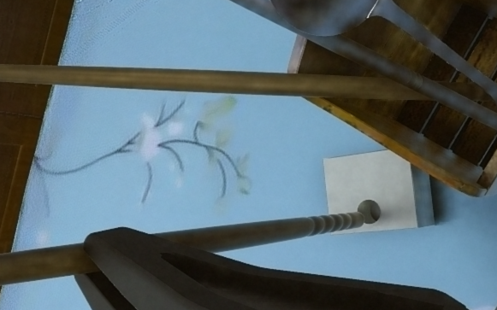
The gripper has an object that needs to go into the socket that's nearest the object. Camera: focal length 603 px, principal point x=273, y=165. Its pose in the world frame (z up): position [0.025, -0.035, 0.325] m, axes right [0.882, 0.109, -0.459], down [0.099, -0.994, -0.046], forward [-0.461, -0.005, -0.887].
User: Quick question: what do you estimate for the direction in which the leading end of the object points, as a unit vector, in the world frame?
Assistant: [-0.02, 0.01, -1.00]

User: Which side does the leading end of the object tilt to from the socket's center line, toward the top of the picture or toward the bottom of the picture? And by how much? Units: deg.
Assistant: 1° up

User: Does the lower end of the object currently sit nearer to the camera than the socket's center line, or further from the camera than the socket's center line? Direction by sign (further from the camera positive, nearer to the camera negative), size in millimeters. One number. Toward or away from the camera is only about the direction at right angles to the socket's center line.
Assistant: 2.0

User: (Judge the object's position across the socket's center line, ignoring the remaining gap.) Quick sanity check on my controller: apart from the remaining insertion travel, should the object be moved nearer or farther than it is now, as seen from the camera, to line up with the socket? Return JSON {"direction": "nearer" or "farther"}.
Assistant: {"direction": "nearer"}

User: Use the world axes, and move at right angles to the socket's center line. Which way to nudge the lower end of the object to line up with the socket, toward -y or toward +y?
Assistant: +y

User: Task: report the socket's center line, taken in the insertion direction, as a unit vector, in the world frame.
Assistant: [0.00, 0.00, -1.00]

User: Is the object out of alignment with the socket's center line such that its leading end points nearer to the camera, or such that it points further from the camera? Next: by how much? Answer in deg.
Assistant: 1° further

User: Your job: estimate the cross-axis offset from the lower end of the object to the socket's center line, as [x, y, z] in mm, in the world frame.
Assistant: [1.2, 3.7, 0.0]

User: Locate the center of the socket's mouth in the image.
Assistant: x=368, y=211

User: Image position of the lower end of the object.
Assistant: x=357, y=219

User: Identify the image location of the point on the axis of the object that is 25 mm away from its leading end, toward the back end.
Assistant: x=339, y=222

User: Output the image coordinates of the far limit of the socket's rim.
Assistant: x=357, y=212

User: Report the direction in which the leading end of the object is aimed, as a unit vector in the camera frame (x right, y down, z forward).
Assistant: [0.44, 0.04, 0.90]

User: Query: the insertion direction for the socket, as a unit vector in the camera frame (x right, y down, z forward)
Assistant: [0.46, 0.05, 0.89]

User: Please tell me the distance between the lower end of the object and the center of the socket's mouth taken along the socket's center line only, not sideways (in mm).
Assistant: 12.2

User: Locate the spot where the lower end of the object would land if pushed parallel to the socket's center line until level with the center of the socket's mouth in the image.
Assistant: x=365, y=218
